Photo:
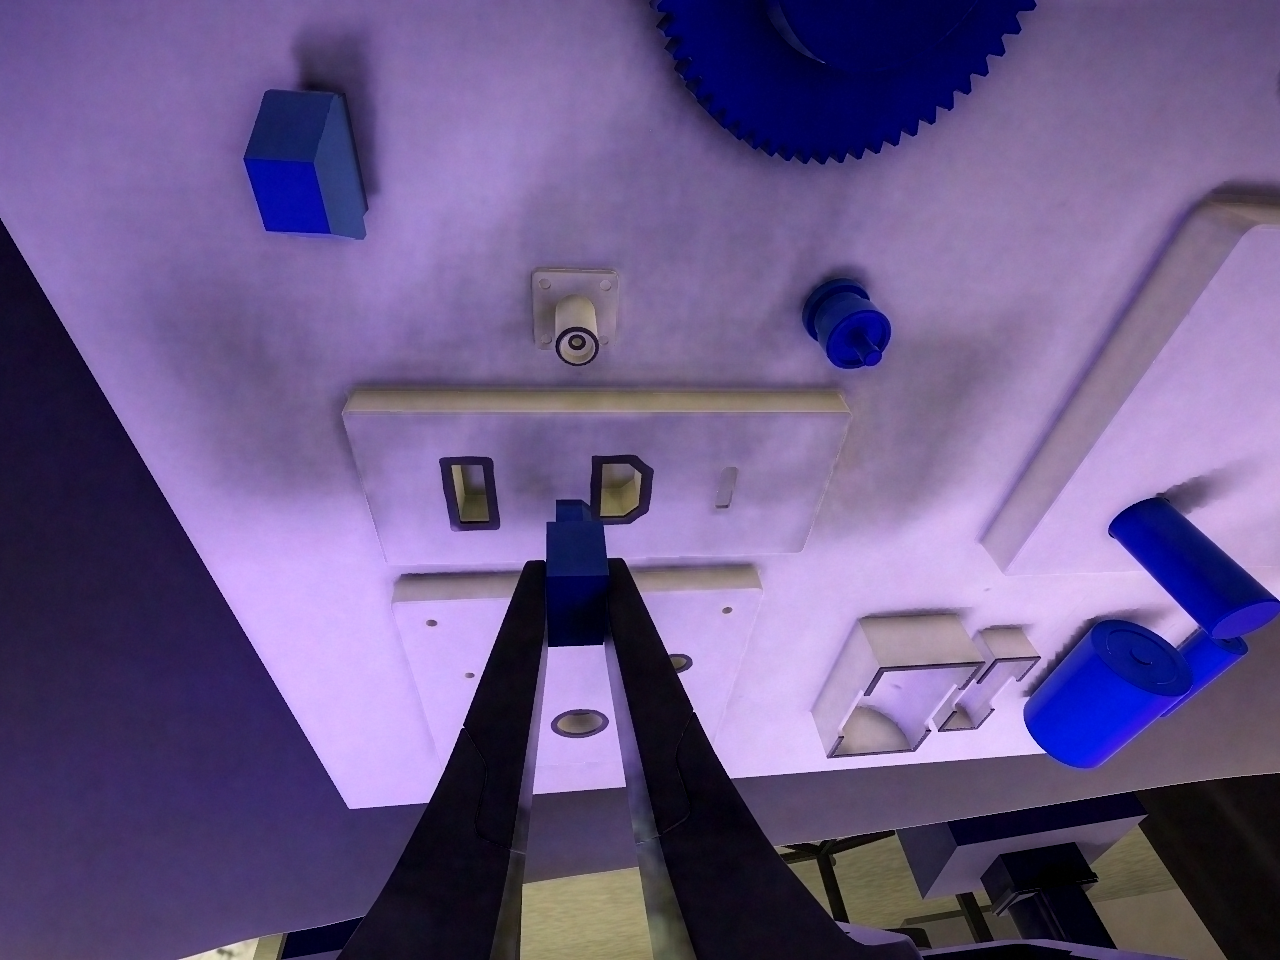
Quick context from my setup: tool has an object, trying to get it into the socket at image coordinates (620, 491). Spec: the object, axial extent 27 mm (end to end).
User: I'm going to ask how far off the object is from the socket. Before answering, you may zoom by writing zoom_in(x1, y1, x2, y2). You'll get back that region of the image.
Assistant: zoom_in(450, 390, 680, 620)
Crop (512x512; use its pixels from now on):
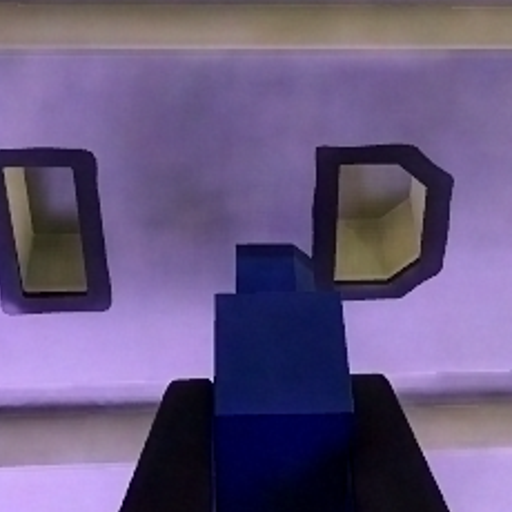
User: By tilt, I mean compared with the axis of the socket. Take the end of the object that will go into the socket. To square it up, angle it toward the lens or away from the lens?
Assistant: Toward the lens
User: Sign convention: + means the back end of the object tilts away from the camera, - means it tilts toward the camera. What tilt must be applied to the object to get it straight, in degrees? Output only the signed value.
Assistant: +4.6
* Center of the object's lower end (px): (272,304)
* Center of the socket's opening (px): (380,226)
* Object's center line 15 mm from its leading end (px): (277,404)
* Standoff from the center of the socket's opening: 11.7 mm
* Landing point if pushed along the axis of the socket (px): (270,231)
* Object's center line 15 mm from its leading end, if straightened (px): (276,413)
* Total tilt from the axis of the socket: 4.7°
